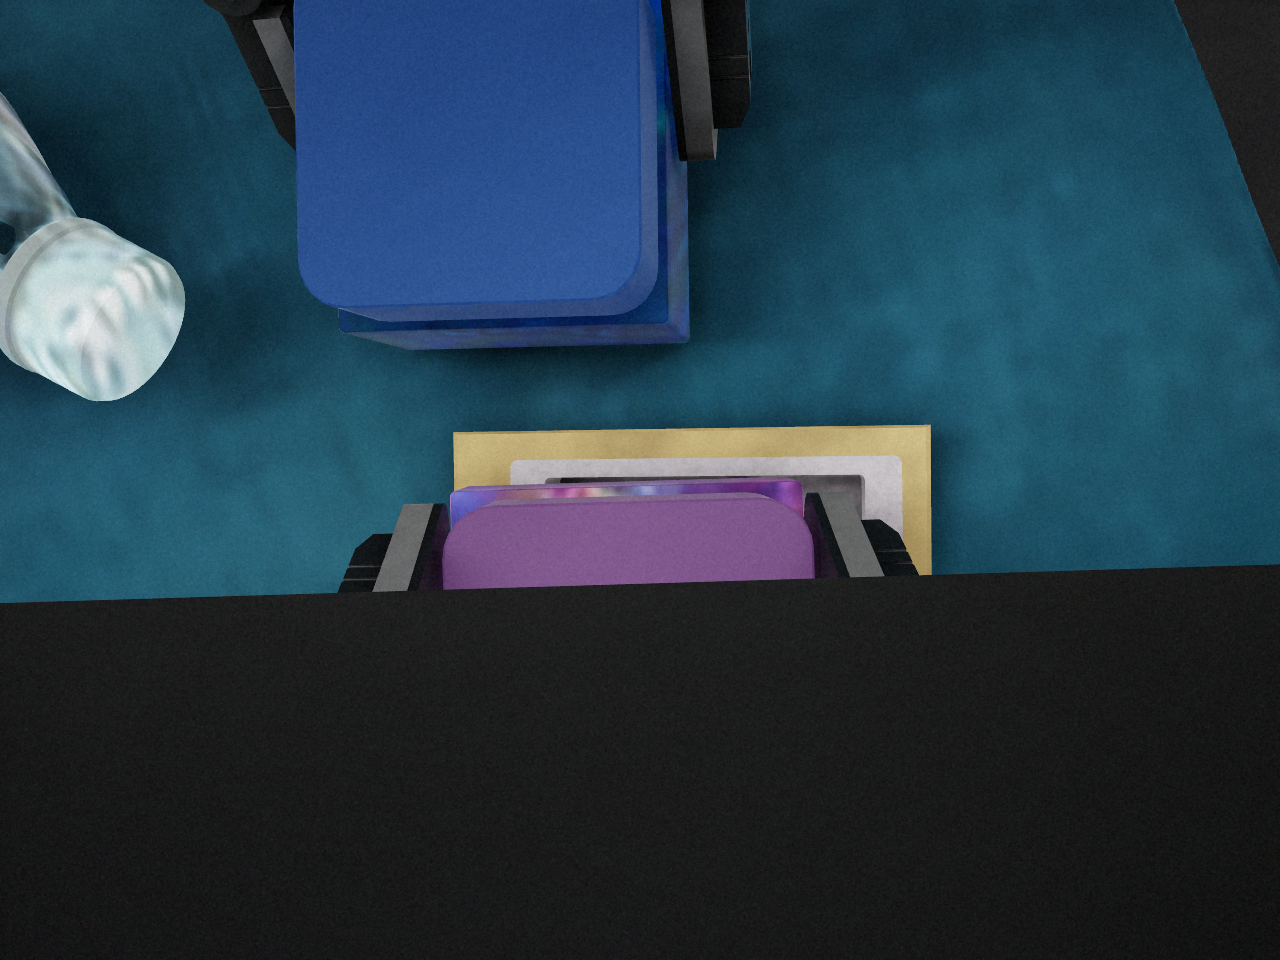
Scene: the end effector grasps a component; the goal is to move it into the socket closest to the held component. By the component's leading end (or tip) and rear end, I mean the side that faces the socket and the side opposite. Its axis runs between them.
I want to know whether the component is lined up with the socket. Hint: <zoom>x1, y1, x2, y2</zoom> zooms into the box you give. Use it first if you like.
<zoom>410, 230, 1090, 910</zoom>
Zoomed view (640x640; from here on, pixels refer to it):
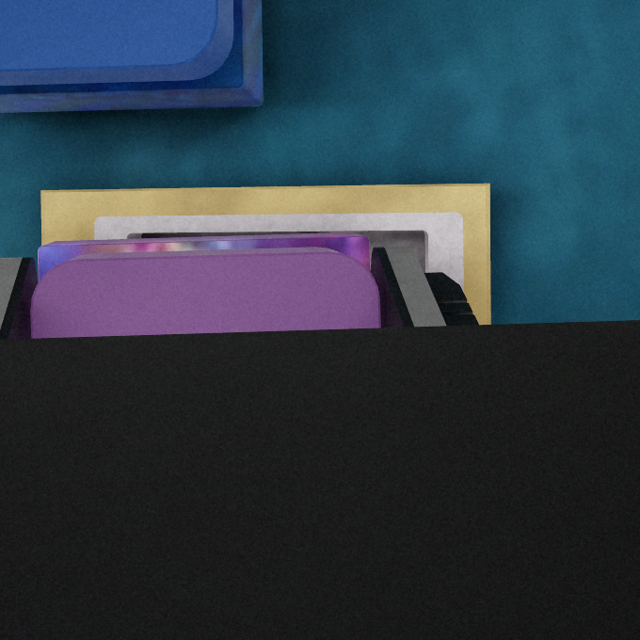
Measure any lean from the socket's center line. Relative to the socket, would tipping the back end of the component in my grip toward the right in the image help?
No
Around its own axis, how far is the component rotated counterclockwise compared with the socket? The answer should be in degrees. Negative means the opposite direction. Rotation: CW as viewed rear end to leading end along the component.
1
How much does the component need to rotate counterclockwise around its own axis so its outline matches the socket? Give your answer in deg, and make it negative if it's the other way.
-1
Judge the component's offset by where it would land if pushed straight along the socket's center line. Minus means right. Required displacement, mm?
-13.5 mm
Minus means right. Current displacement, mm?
13.5 mm
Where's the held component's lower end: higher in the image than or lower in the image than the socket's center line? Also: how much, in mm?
0.4 mm lower
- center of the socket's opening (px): [275, 309]
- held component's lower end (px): [205, 313]
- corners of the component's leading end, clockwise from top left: [49, 241], [355, 232], [359, 385], [54, 395]
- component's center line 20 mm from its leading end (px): [205, 324]
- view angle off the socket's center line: 7 deg
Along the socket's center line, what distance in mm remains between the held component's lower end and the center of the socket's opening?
Unclear from nearly end-on: roughly 0 to 16 mm. A look from the side would settle it.
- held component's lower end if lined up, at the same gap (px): [271, 312]
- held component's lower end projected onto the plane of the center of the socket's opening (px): [210, 310]
